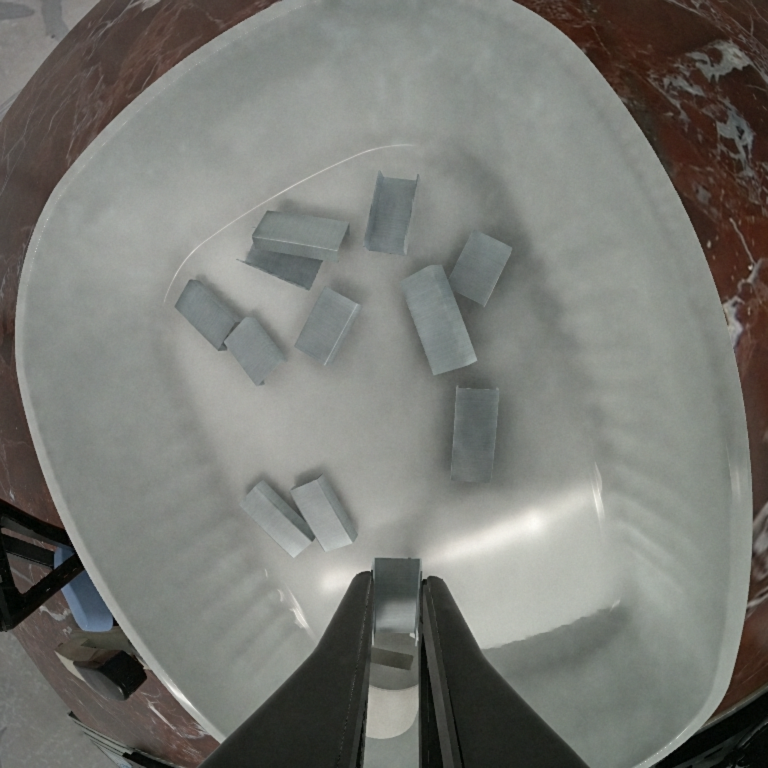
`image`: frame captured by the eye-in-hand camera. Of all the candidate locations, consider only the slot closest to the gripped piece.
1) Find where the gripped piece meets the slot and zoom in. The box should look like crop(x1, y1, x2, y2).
crop(260, 530, 450, 720)
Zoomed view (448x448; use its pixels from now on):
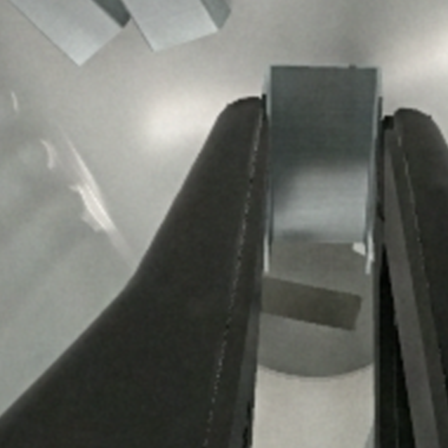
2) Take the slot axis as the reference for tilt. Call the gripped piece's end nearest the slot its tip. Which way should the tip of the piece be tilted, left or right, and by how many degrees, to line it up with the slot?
Left, 6 degrees
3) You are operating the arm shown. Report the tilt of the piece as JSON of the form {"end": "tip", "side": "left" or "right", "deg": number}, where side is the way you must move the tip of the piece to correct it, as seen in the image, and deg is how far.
{"end": "tip", "side": "left", "deg": 6}
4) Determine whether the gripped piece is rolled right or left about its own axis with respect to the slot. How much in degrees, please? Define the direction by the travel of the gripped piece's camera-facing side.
right, 9°
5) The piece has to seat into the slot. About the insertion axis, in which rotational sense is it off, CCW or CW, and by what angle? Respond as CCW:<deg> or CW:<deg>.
CCW:9
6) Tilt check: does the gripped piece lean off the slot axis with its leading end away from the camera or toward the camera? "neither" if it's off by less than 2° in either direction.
neither
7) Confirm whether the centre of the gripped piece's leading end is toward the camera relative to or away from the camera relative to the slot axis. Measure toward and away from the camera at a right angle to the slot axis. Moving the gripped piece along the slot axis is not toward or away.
away
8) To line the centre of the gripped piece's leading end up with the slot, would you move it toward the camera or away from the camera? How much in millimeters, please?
toward, 2.1 mm
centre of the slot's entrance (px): (307, 303)
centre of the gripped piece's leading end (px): (317, 256)
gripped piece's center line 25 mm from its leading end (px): (322, 110)
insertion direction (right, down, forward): [-0.11, 0.98, 0.14]
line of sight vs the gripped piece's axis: 43°
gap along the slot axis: 7.5 mm
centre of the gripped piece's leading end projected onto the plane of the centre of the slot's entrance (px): (310, 292)
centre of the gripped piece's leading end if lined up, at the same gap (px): (315, 267)
